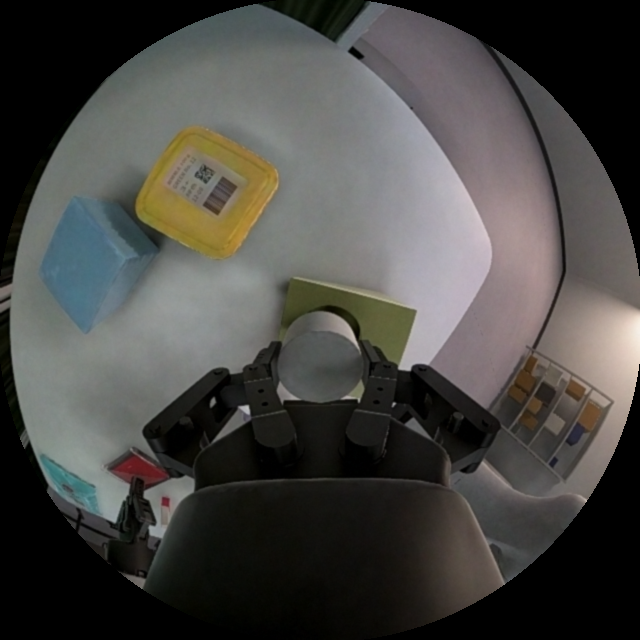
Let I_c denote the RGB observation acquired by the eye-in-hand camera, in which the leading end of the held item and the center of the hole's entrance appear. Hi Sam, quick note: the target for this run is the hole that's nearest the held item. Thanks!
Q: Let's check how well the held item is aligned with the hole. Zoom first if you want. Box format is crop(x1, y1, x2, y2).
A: crop(270, 280, 400, 410)
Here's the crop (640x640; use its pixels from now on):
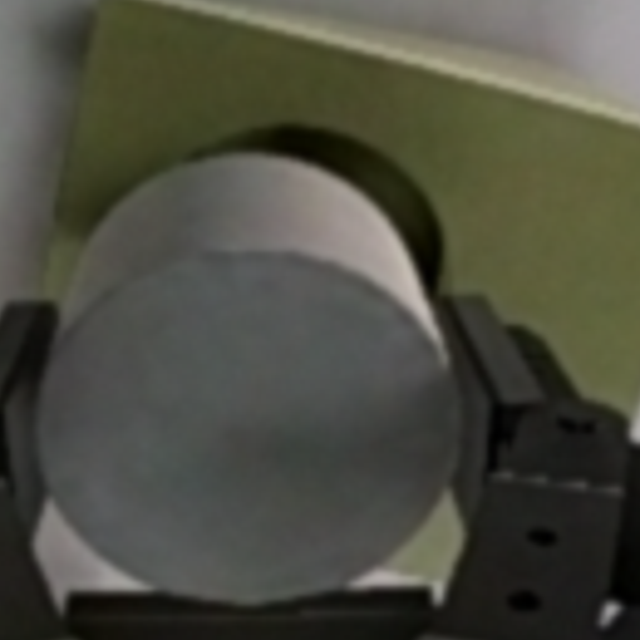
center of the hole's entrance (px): (289,286)
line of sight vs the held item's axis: 26°
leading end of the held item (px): (244,318)
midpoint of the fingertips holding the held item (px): (247,369)
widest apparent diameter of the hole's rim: 324 px
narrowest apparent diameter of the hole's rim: 309 px

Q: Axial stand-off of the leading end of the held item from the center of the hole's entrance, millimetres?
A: Unclear from this far: roughly 0 to 19 mm. A closer look would settle it.

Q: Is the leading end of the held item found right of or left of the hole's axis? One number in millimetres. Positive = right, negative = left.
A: -5.6

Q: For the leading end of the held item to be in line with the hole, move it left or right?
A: right

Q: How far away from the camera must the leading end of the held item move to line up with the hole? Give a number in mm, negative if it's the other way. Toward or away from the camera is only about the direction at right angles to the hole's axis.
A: -2.5

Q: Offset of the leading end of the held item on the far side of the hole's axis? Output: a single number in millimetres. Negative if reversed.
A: +2.5

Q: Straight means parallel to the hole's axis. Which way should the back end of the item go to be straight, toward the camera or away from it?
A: Toward the camera, by 6°.

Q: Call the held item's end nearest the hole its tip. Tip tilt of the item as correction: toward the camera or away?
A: As correction, the tip should be tilted 6° away from the camera.
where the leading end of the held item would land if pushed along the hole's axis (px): (253,291)
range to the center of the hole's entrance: 18.3 cm
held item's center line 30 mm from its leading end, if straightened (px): (220,388)
